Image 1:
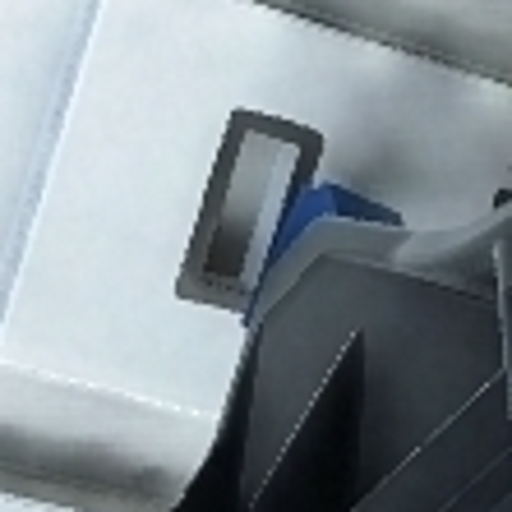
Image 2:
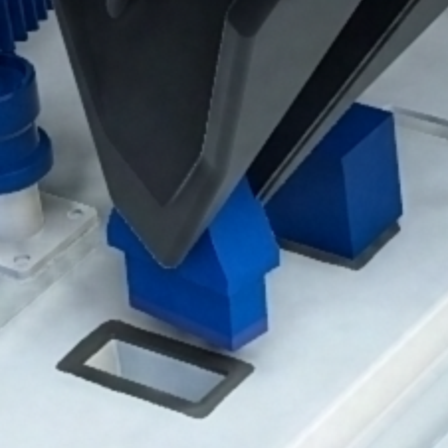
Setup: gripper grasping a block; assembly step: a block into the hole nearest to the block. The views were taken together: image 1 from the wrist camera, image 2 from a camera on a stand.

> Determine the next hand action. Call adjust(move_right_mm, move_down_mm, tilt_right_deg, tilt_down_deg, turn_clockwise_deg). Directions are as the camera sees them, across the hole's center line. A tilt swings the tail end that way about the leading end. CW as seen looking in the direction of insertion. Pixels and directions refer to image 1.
adjust(-4.4, -5.3, -4, -2, -7)
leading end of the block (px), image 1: (295, 263)
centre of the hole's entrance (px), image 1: (250, 213)
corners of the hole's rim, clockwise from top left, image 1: (245, 128), (303, 146), (255, 297), (197, 281)
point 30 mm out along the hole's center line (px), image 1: (308, 257)
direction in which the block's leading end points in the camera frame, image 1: [-0.29, -0.14, 0.95]
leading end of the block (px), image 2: (198, 318)
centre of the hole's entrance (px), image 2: (153, 367)
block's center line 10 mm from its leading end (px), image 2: (192, 251)
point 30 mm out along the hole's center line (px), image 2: (122, 172)
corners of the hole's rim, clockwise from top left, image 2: (76, 362), (111, 332), (231, 372), (197, 403)
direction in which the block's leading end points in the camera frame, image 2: [0.09, 0.81, 0.58]
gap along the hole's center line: 5 mm
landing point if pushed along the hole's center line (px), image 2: (203, 351)
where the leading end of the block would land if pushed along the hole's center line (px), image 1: (286, 255)
